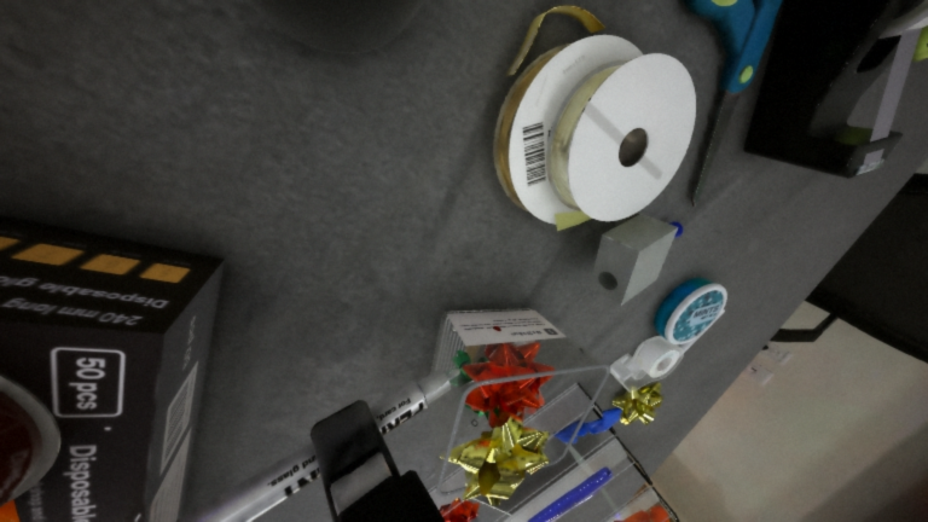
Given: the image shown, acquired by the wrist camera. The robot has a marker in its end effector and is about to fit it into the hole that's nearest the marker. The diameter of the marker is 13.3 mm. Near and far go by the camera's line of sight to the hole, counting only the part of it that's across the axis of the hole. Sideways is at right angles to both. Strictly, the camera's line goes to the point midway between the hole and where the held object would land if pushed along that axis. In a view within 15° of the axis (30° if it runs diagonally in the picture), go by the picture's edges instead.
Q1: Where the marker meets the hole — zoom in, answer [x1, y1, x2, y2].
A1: [360, 222, 660, 522]
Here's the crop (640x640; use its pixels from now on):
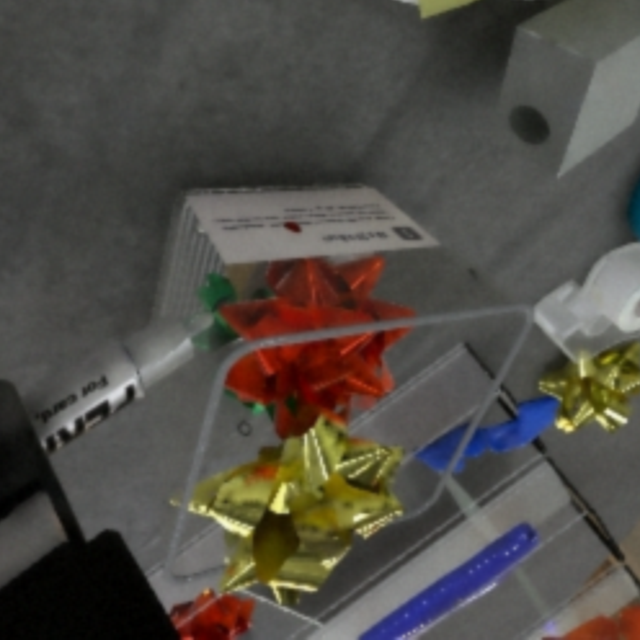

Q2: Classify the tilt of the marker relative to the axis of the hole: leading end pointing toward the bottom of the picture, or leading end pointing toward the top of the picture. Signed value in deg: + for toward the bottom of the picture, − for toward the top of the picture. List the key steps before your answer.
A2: Leading end at (212, 316)
30 mm back along its center line: (95, 387)
If it were straight, that would be at (95, 390)
The difference has a component of 2.5 px toward the top of the picture
At about 4.96 px/mm, that's 2.5 / 4.96 = 0.5 mm
Its back end leans asin(0.5 / 30) = 1° that way, so its leading end points toward the bottom of the picture
Answer: +1

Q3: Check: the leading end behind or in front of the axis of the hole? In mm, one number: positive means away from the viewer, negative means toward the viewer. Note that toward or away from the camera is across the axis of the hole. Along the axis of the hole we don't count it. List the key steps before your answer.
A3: Leading end at (212, 316), hole at (528, 125)
Gap along the axis ≈ 122.6 mm
Pushed straight in, it lands at (532, 112)
Its miss has a component of 11.3 px toward the viewer
Scale that way ≈ 2.41 px/mm
Offset = 11.3 / 2.41 = 4.7 mm
Answer: -4.7

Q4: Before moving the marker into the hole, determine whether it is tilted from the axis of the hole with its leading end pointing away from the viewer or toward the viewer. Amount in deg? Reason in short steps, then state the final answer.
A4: If it were straight, the marker would be seen about 76° from end-on
It's seen about 71° from end-on
Its back end leans 76 - 71 = 5° toward the viewer, so its leading end points away from the viewer
Answer: Away, 5°
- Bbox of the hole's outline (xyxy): [509, 105, 549, 144]
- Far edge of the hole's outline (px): (515, 133)
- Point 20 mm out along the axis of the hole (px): (489, 151)
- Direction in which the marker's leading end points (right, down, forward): [0.82, -0.32, 0.48]
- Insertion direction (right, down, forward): [0.83, -0.37, 0.42]
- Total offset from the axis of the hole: 5.5 mm
